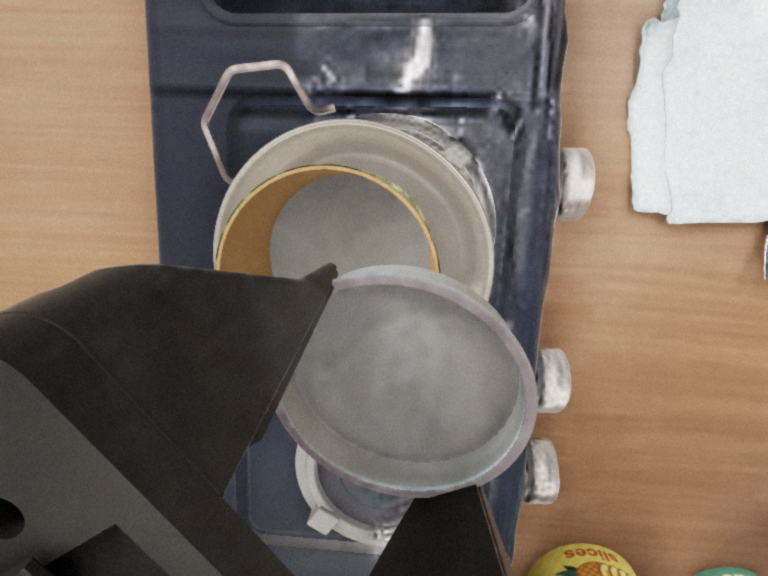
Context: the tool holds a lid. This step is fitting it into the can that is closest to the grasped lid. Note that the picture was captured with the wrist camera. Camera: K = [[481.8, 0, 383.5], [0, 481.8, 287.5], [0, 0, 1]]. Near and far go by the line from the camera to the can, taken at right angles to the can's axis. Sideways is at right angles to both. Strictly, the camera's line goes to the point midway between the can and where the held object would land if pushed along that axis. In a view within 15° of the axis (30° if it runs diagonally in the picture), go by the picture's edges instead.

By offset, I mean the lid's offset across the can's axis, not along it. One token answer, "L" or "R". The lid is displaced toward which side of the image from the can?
R

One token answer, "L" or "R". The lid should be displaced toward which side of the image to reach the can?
L

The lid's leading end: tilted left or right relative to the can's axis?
Right

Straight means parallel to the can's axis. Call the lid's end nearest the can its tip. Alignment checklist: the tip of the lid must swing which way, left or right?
left

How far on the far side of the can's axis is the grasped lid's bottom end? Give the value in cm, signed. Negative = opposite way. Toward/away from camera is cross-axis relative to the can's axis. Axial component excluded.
1.05

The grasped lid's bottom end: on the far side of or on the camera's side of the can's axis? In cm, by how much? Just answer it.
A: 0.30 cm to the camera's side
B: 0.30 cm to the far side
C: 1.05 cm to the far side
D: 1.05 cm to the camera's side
C

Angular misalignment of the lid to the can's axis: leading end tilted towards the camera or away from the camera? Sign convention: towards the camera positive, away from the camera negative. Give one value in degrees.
17
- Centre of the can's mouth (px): [326, 281]
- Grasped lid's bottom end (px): [401, 371]
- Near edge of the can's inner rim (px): [365, 177]
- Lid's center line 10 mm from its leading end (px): [394, 396]
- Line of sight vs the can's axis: 15 degrees
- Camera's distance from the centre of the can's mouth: 13.4 cm
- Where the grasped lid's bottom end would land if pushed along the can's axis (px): [403, 351]
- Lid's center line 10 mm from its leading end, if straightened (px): [400, 387]
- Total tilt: 17 degrees
